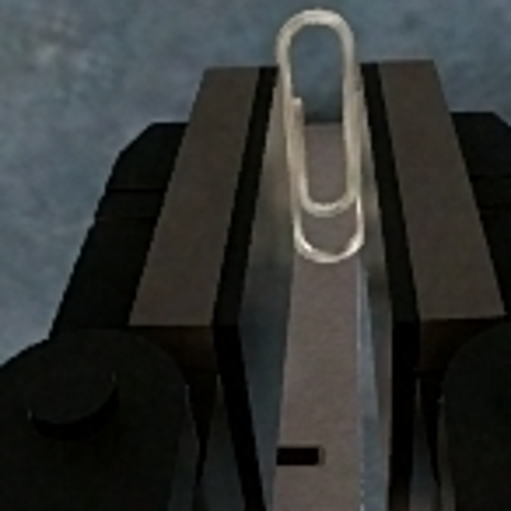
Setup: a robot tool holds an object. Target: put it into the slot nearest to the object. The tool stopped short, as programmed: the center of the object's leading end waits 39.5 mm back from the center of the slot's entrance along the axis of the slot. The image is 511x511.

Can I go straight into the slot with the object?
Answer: No. Swing the object's back end 8° to the near side, pivoting on its leading end. Turn it 11° clockwise, as seen from its back end. Shift the object 7.7 mm left. Then guide it straight in.
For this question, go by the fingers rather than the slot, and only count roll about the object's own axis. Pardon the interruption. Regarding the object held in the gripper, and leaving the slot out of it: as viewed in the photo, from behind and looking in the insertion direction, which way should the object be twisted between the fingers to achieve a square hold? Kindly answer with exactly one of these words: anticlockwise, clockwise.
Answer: clockwise
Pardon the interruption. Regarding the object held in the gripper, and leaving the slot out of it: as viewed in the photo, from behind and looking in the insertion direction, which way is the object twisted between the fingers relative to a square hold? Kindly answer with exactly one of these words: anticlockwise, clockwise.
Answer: anticlockwise
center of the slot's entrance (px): [284, 456]
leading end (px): [331, 260]
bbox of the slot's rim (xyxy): [248, 446, 320, 465]
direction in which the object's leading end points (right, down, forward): [0.07, 0.78, 0.63]
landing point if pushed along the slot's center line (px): [338, 452]
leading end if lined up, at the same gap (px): [259, 265]
